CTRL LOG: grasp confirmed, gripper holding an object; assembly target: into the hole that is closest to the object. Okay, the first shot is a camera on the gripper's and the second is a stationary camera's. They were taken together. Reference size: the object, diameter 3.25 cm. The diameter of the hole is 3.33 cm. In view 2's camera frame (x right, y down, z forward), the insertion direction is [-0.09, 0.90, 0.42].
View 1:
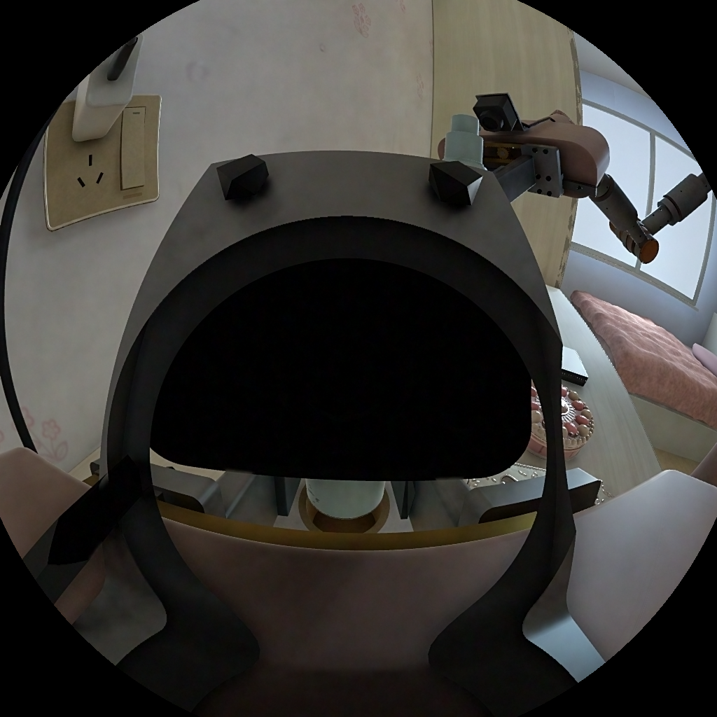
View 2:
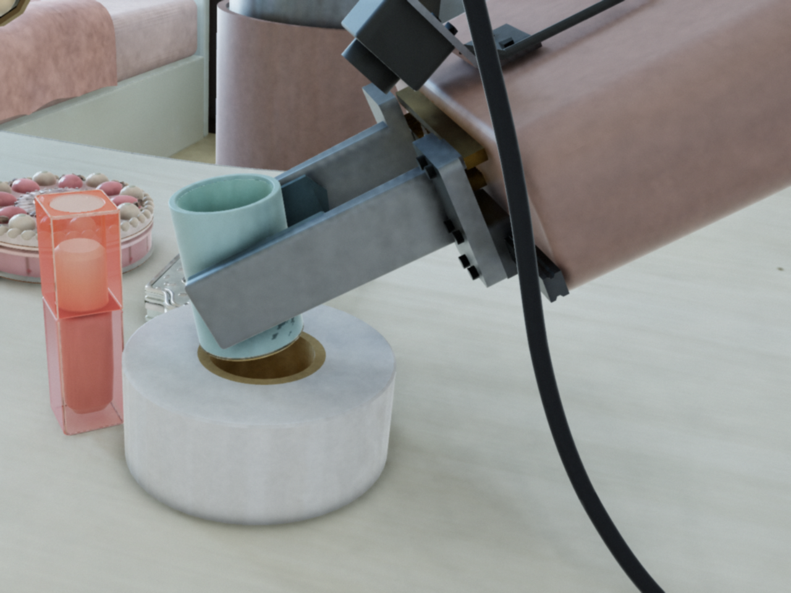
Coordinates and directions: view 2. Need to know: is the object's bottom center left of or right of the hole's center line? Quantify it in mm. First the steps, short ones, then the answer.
Bottom at (252, 335), hole at (262, 352)
Gap along the axis ≈ 5.8 mm
Pushed straight in, it lands at (252, 352)
Its miss has a component of 10.3 px left
Scale that way ≈ 3.21 px/mm
Offset = 10.3 / 3.21 = 3.2 mm
Final answer: left, 3.2 mm
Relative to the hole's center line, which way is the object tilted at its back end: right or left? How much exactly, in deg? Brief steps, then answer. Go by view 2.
Bottom at (252, 335)
30 mm back along its center line: (235, 248)
If it were straight, that would be at (255, 246)
The difference has a component of 19.8 px left
At about 3.4 px/mm, that's 19.8 / 3.4 = 5.8 mm
Its back end leans asin(5.8 / 30) = 11° that way, so its bottom points right
Final answer: left, 11°
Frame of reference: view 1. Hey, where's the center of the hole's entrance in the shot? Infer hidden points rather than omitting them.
(344, 502)
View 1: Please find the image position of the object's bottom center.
(345, 490)
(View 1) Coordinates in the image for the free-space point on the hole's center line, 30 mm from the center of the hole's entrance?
(344, 465)
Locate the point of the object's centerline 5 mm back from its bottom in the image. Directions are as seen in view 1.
(345, 483)
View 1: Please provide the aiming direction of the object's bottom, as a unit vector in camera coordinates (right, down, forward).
[-0.04, 0.93, 0.36]
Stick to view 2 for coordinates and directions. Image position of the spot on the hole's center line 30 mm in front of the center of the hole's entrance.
(265, 264)
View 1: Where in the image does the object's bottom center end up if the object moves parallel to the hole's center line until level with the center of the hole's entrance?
(345, 496)
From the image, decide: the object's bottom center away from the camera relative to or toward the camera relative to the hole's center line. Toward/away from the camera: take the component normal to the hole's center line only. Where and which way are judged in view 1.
away
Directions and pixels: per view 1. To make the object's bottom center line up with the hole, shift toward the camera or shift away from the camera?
toward
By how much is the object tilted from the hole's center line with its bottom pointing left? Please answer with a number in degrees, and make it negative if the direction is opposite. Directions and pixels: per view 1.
1
